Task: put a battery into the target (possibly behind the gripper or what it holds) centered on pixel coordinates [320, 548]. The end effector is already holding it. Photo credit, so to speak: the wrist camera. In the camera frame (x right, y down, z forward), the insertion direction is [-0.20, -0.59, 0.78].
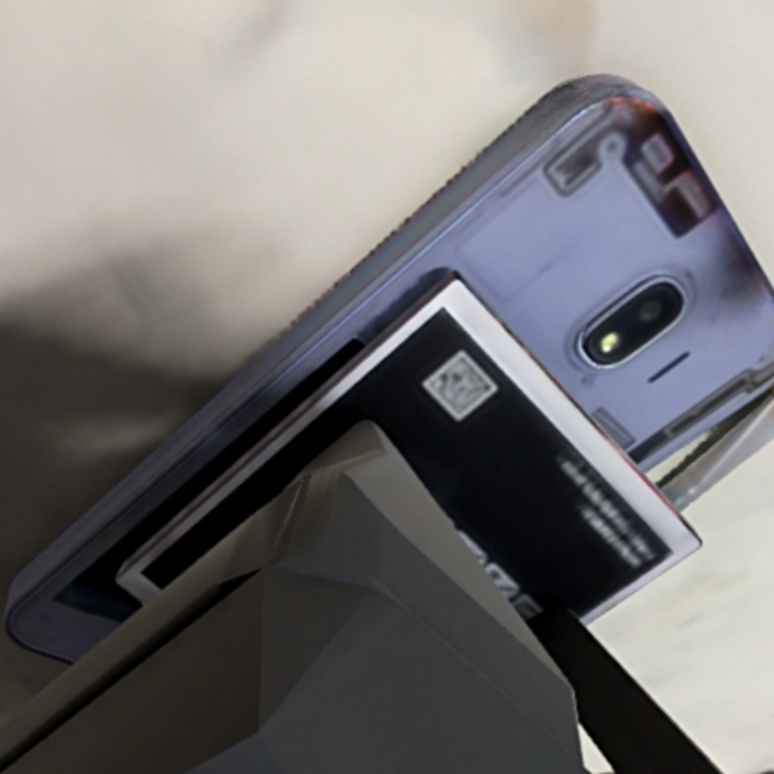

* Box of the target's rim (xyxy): [51, 333, 563, 691]
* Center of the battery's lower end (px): (402, 546)

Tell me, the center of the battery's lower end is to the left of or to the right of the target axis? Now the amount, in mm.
15.0 mm right

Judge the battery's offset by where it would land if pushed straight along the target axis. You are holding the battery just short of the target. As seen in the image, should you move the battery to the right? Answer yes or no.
No
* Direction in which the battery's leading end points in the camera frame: [0.02, -0.34, 0.94]
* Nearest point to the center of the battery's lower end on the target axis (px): (331, 612)

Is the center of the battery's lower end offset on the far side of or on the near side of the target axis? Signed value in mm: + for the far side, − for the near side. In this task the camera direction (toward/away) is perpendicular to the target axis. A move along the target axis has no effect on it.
-13.7

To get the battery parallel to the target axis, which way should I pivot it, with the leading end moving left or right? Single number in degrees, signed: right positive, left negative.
-10

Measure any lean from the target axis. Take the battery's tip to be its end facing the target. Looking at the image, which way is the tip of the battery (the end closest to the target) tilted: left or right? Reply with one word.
right
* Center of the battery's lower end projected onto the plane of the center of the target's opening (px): (385, 485)
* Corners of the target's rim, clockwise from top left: (51, 596), (355, 333), (563, 504), (298, 691)
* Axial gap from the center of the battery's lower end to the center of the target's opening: 15.1 mm

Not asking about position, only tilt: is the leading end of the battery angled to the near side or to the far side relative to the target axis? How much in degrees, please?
19° to the far side
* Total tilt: 21°
